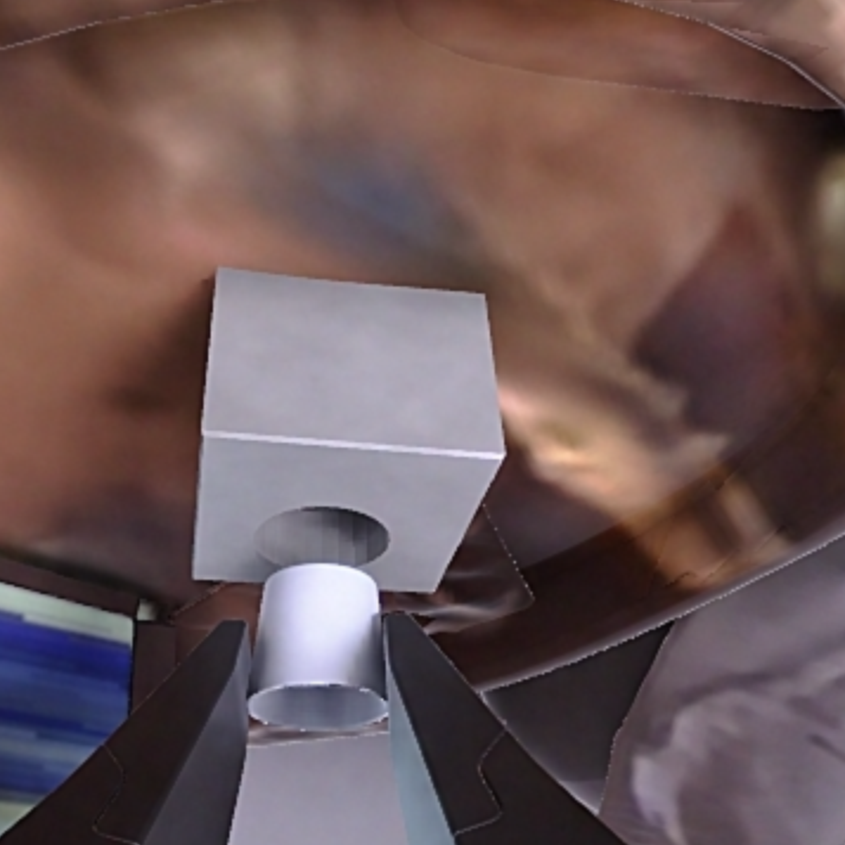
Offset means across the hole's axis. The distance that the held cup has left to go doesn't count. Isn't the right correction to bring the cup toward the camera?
Yes
